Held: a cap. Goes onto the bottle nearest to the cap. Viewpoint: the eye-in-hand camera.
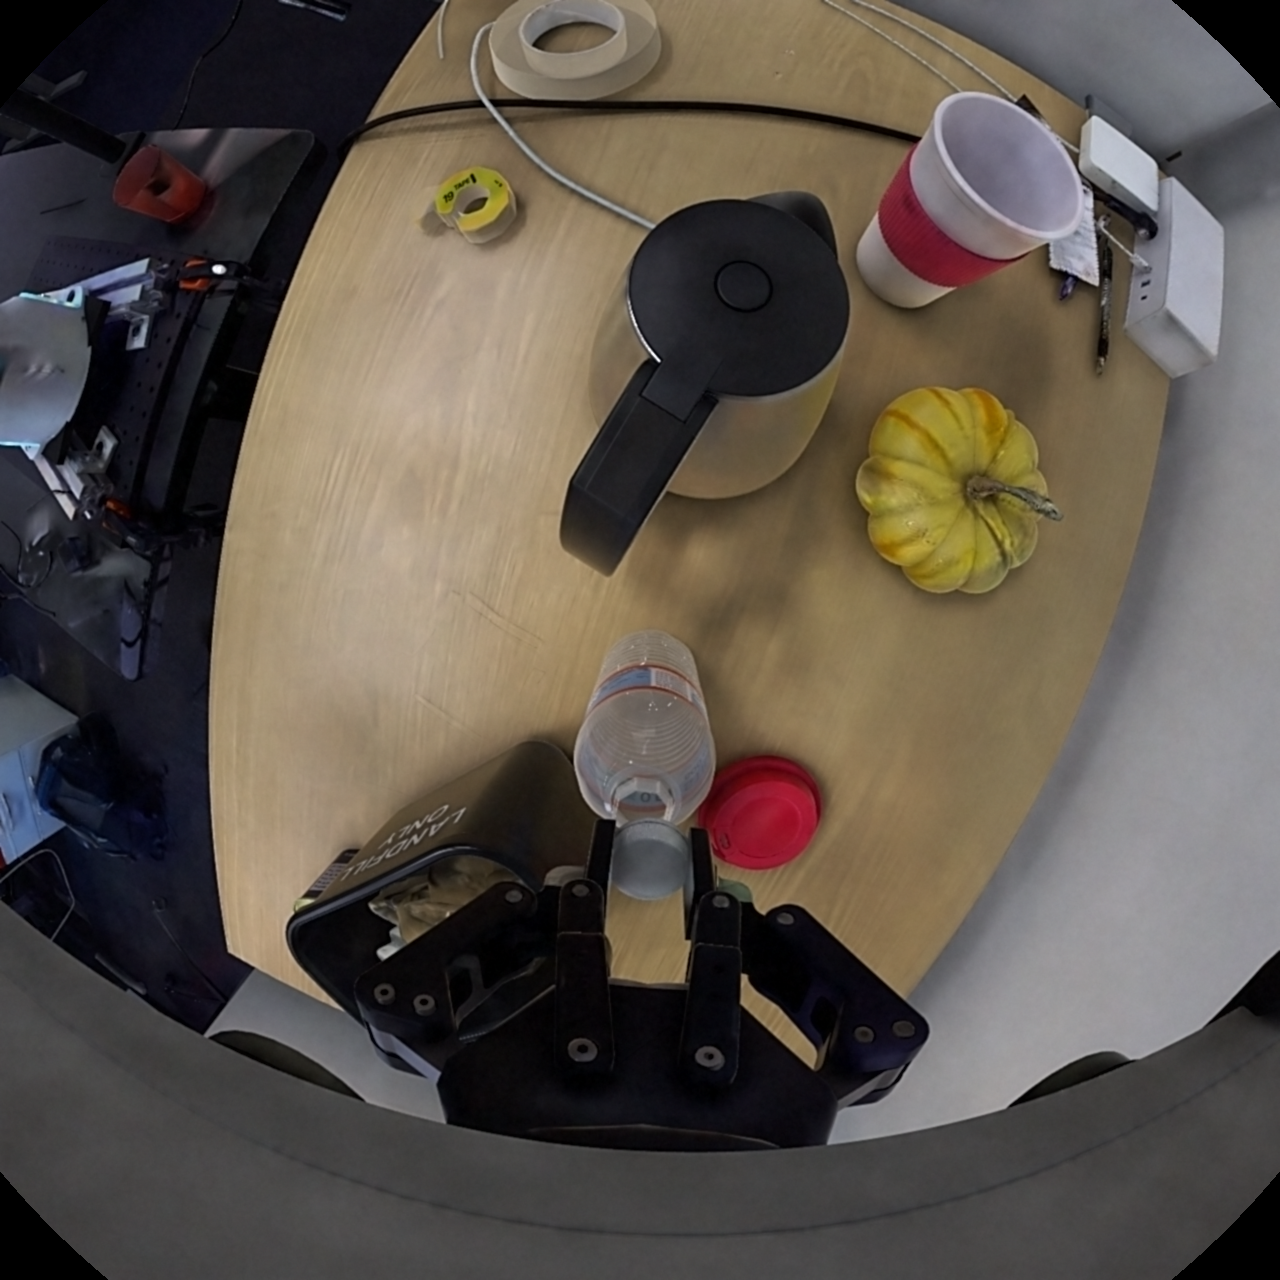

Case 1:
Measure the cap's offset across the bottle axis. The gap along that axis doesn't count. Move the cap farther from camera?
No
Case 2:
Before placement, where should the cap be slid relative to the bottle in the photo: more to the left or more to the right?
It should be slid more to the left.
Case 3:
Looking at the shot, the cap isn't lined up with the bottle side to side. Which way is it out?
Right
